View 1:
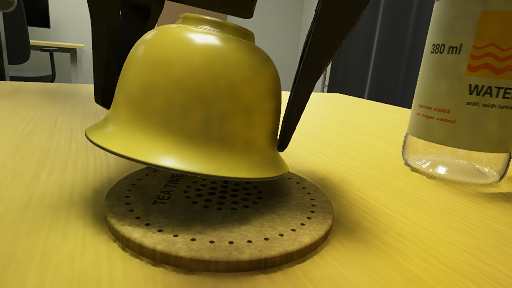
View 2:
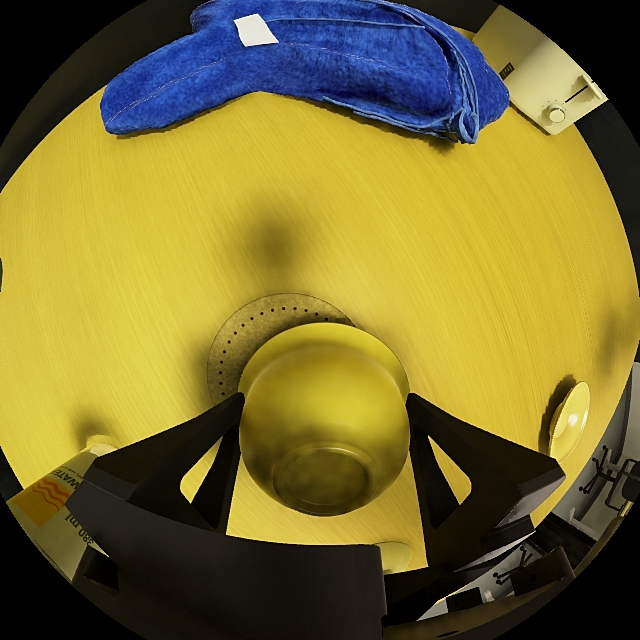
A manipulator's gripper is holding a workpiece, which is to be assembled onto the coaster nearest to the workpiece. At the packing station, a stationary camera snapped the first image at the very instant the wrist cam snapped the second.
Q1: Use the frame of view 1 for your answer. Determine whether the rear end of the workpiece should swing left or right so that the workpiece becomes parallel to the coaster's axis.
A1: left
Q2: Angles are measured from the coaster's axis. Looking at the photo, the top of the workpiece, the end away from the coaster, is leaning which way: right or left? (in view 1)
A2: right
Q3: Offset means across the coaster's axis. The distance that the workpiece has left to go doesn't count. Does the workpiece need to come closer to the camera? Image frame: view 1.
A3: Yes.
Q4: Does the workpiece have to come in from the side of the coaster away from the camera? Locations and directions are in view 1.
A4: Yes
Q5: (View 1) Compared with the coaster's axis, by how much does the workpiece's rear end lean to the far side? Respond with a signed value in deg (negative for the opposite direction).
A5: 5
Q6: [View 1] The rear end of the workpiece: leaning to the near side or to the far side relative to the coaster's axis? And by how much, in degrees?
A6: far side, 5 degrees
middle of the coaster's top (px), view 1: (223, 192)
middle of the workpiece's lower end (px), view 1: (193, 149)
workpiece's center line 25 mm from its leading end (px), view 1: (204, 96)
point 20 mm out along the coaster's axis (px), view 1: (226, 148)
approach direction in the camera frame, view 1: [-0.09, 0.96, 0.27]
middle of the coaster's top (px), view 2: (289, 379)
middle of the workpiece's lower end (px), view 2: (324, 409)
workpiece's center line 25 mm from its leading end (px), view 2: (324, 435)
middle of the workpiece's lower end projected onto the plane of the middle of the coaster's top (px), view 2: (320, 401)
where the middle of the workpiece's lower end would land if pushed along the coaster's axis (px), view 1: (192, 176)
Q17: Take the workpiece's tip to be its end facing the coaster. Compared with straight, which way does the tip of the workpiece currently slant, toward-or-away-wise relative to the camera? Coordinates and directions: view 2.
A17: Toward the camera
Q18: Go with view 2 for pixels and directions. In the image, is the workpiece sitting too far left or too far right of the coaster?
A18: Right
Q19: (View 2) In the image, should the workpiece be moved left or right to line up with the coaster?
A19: Left
